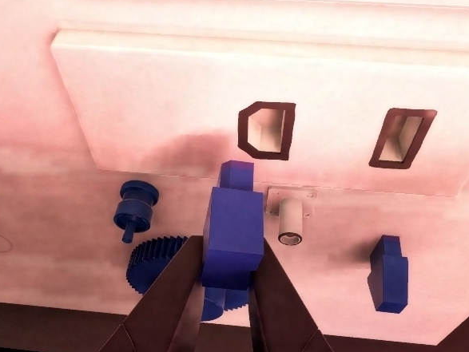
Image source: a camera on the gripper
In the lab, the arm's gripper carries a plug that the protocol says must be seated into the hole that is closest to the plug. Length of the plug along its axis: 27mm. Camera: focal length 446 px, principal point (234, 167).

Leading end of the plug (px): (233, 179)
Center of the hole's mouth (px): (265, 132)
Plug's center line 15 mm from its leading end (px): (230, 228)
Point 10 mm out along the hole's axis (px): (263, 159)
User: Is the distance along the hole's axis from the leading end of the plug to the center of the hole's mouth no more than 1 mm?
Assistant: No
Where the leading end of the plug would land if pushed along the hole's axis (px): (238, 137)
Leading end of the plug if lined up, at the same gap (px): (261, 175)
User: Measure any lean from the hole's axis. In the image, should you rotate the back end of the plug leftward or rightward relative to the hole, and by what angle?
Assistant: Leftward, 4°
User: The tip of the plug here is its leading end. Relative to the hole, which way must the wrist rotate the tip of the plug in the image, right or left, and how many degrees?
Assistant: Right, 4 degrees
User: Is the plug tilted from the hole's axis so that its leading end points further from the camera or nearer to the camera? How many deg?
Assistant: 1° nearer
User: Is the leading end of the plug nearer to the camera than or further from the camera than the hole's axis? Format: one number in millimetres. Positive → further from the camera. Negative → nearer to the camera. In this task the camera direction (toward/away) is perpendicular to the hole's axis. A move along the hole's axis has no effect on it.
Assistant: 3
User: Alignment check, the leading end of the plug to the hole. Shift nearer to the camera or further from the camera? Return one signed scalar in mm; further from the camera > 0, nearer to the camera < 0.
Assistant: -3
